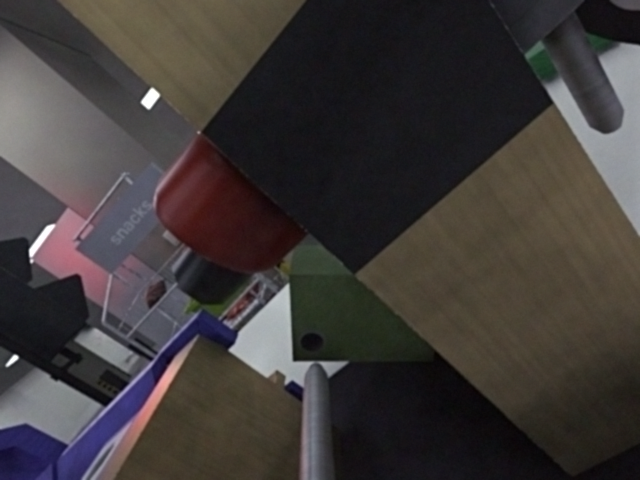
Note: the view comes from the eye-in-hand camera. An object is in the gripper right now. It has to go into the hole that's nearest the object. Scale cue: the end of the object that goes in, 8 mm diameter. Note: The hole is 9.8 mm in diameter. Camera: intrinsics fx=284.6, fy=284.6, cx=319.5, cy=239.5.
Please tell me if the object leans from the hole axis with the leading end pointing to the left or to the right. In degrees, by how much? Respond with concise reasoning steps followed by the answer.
Leading end at (316, 368)
30 mm back along its center line: (316, 445)
If it were straight, that would be at (315, 459)
The difference has a component of 1.3 px to the right
At about 3.97 px/mm, that's 1.3 / 3.97 = 0.3 mm
Its back end leans asin(0.3 / 30) = 1° that way, so its leading end points to the left
So: left, 1 degree
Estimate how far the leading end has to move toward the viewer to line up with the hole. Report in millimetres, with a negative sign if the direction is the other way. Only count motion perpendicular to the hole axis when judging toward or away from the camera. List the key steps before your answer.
Leading end at (316, 368), hole at (311, 342)
Gap along the axis ≈ 20.2 mm
Pushed straight in, it lands at (316, 330)
Its miss has a component of 11.6 px toward the viewer
Scale that way ≈ 1.93 px/mm
Offset = 11.6 / 1.93 = 6.0 mm
So: -6.0
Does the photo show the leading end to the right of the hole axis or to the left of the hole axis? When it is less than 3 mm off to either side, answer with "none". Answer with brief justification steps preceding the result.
Leading end at (316, 368), hole at (311, 342)
Gap along the axis ≈ 20.2 mm
Pushed straight in, it lands at (316, 330)
Its miss has a component of 4.2 px to the right
Scale that way ≈ 2.37 px/mm
Offset = 4.2 / 2.37 = 1.8 mm
So: none
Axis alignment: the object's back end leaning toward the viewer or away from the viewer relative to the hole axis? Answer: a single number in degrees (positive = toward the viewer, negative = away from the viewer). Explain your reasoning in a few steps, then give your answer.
If it were straight, the object would be seen about 45° from end-on
It's seen about 36° from end-on
Its back end leans 45 - 36 = 9° toward the viewer, so its leading end points away from the viewer
So: 9
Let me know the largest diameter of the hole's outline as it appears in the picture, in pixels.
23 px
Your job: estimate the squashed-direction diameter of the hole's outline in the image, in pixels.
19 px
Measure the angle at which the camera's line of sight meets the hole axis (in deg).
40 degrees
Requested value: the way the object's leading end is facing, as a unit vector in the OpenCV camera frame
[-0.02, -0.21, 0.98]
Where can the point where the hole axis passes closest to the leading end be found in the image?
(310, 381)
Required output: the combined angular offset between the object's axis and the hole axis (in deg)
9 degrees
